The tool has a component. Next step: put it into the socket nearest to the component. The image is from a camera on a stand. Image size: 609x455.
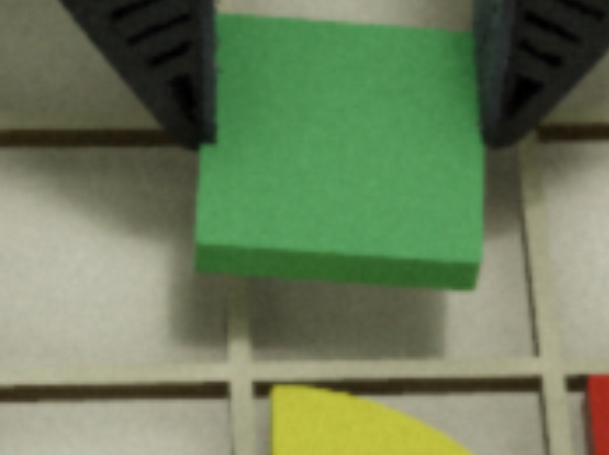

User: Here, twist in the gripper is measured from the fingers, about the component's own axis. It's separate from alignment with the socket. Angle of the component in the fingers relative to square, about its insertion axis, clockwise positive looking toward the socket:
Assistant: +5°
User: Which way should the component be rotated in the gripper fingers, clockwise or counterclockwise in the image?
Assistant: Counterclockwise
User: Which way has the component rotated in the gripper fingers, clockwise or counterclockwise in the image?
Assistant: Clockwise
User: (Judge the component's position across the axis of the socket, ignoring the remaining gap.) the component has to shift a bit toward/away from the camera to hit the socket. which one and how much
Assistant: away, 2.3 mm
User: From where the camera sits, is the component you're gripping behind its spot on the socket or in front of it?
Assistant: In front
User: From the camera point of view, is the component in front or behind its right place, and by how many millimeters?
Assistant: In front, 2.3 mm
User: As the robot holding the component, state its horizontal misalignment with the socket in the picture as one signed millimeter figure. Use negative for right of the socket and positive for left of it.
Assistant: +5.5 mm
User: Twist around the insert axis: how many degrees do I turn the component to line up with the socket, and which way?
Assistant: 6°, counterclockwise
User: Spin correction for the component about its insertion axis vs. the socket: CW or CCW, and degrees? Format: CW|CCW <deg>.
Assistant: CCW 6
